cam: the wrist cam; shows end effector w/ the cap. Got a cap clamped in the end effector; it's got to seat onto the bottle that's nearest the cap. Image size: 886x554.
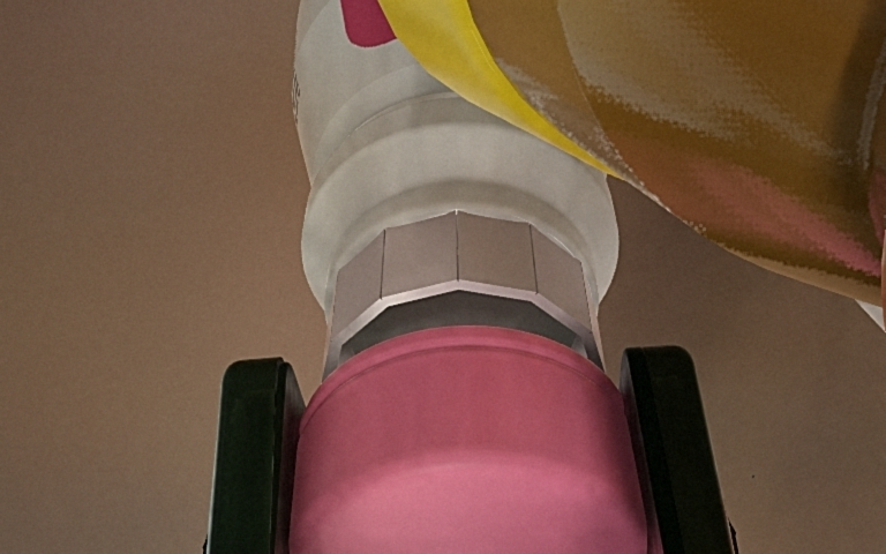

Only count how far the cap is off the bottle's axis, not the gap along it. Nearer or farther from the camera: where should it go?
nearer
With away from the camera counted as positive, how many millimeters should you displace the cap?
-5.8 mm
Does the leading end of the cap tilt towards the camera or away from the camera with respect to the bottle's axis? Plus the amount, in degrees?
Away, 1°
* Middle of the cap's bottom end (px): [465, 441]
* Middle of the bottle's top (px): [463, 387]
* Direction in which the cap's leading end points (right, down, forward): [-0.01, -0.64, 0.76]
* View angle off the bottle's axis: 47°
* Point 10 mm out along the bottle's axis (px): [464, 454]
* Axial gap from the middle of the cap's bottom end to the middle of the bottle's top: 3.4 mm
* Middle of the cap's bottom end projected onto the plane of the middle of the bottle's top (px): [464, 420]
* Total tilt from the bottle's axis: 1°
